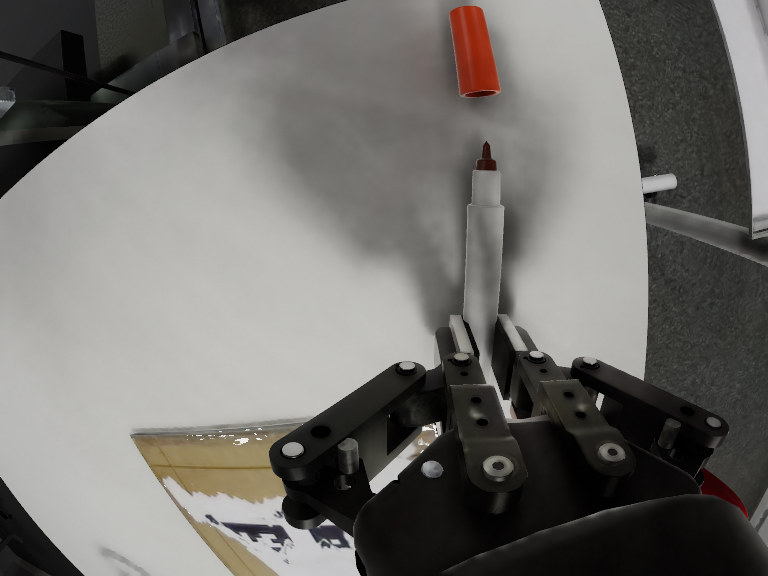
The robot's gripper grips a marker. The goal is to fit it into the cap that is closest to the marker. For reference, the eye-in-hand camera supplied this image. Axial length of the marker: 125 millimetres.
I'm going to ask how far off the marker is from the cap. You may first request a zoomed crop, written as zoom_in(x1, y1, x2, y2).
zoom_in(430, 80, 580, 230)
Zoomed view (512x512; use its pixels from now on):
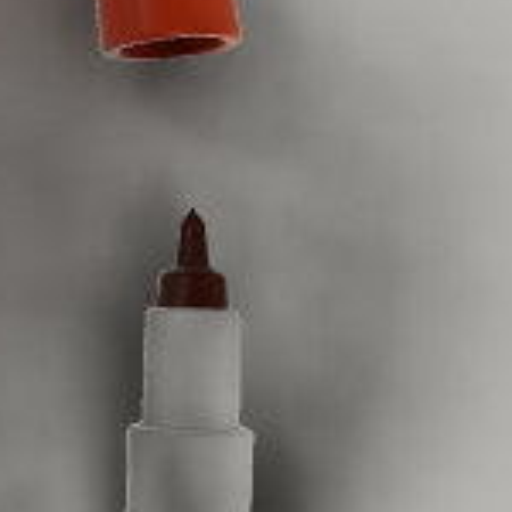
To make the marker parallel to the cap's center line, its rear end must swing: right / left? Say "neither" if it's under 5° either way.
Right
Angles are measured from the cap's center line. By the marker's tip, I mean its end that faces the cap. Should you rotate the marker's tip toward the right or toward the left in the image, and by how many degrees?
Toward the left, 7°
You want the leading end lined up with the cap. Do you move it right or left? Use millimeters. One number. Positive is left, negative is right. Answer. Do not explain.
0
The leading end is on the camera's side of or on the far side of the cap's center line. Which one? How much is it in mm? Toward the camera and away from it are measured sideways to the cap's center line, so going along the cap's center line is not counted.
Hard to tell from this view: probably between 3 mm to the camera's side and 8 mm to the far side. A closer look or another angle would help.
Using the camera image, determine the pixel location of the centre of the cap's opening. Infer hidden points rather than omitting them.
[172, 48]
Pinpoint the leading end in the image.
[192, 207]
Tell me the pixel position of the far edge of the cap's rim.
[174, 56]
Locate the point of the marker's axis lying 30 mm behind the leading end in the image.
[189, 460]
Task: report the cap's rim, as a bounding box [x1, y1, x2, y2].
[121, 37, 224, 57]
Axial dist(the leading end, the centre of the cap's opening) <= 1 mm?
No
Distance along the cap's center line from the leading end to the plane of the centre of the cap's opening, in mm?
19 mm
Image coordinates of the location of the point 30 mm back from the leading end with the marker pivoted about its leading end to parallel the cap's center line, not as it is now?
[219, 458]
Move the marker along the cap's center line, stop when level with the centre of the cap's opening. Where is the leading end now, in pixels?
[171, 50]
